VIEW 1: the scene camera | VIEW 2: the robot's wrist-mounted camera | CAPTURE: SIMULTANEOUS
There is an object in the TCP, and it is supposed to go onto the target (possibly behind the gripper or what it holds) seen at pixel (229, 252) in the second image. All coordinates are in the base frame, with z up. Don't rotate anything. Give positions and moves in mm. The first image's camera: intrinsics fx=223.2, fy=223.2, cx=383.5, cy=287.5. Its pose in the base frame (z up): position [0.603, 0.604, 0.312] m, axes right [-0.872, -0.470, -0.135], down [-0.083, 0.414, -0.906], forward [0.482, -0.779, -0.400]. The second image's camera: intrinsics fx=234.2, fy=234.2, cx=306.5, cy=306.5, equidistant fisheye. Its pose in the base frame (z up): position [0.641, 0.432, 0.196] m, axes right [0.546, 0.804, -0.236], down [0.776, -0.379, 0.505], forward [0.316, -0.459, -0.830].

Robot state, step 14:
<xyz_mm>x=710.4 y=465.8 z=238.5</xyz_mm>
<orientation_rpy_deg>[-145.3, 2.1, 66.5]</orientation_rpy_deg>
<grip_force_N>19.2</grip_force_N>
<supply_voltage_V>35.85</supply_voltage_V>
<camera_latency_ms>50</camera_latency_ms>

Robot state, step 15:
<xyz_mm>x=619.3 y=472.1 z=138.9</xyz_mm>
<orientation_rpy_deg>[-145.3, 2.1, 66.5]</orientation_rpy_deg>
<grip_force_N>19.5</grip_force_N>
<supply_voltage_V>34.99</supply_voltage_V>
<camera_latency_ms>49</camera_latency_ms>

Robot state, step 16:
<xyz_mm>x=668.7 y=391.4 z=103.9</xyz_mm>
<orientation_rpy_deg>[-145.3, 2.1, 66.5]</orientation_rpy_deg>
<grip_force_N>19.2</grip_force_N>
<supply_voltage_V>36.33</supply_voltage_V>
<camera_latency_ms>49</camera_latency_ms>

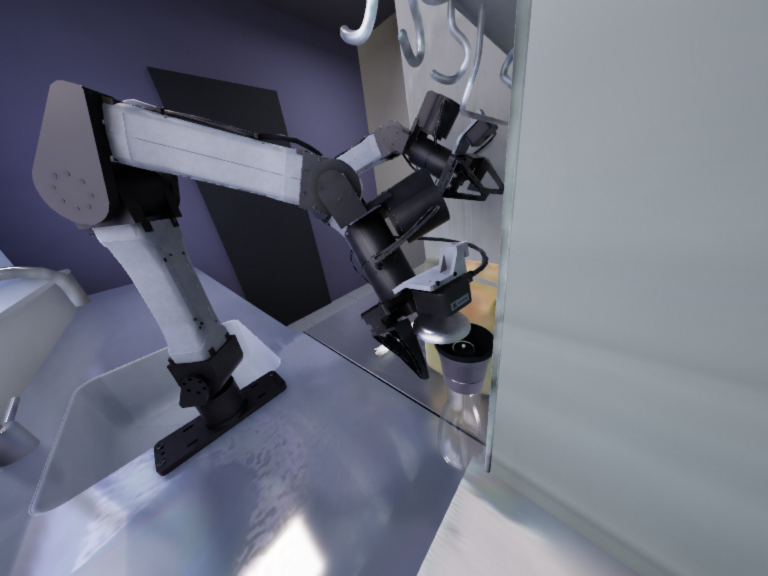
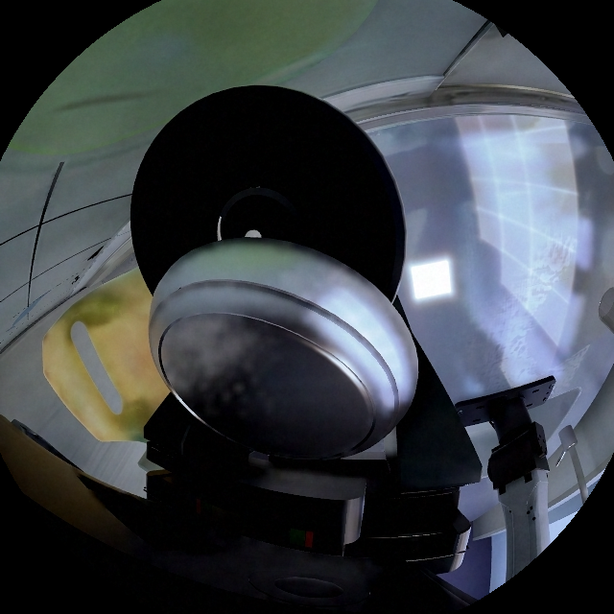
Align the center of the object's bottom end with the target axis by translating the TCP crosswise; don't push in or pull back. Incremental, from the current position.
x=-26.5 y=9.7 z=0.0
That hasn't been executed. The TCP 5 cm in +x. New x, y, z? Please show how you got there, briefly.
Now at x=668.7 y=391.4 z=103.9
Move by x=50.0 y=0.0 z=0.0
x: 668.7 + 50.0 = 718.7
y: 391.4 + 0.0 = 391.4
z: 103.9 + 0.0 = 103.9
Answer: x=718.7 y=391.4 z=103.9
